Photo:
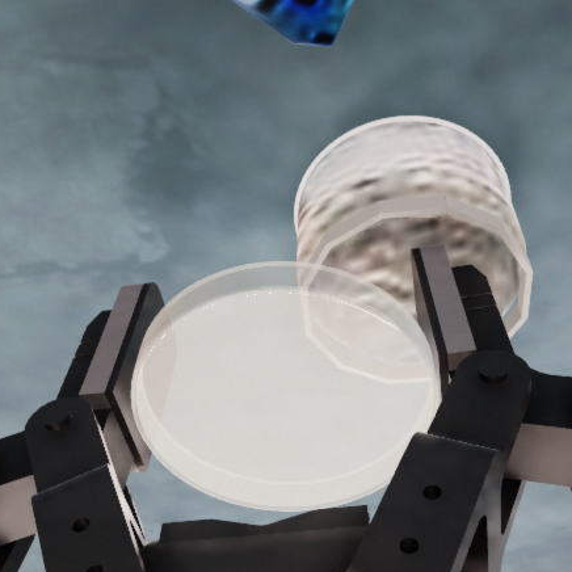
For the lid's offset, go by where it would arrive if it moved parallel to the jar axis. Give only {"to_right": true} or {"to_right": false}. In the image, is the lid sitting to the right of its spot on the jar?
{"to_right": false}

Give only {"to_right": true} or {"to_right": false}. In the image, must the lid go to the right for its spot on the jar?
{"to_right": true}

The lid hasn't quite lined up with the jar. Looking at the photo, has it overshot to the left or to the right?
It has overshot to the left.

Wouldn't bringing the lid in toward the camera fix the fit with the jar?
No

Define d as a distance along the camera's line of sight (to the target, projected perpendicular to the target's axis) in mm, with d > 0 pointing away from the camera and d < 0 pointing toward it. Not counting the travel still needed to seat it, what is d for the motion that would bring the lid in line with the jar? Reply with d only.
4.1

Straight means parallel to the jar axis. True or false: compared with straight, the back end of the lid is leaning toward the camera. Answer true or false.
true
